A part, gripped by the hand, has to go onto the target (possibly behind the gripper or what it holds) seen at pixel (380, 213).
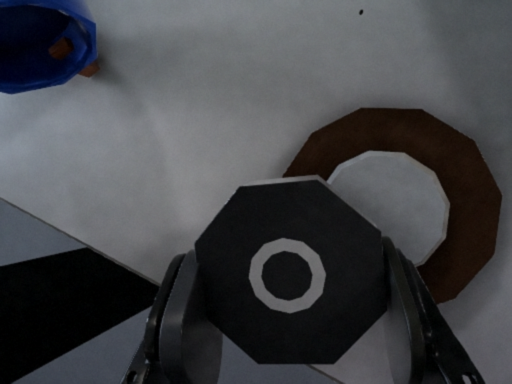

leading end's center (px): [292, 252]
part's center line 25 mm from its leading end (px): [287, 272]
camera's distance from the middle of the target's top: 14.5 cm
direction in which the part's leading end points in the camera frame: [0.17, -0.10, 0.98]
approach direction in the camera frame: [0.31, -0.05, 0.95]
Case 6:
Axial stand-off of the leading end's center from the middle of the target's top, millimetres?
Can't tell exactly when looking along the axis: roughly 3 to 19 mm. A look from the side would settle it.
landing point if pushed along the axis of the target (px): [296, 248]
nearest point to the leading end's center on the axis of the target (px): [380, 216]
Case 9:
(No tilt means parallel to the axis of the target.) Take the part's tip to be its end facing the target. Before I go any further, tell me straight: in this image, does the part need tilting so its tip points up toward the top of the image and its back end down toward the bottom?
No
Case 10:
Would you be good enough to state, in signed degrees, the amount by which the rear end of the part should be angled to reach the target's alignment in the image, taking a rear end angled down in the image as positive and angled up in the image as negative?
-2.6°
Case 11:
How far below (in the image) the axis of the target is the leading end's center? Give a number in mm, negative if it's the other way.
15.8
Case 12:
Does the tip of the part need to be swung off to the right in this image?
Yes.
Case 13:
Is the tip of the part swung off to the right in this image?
No.
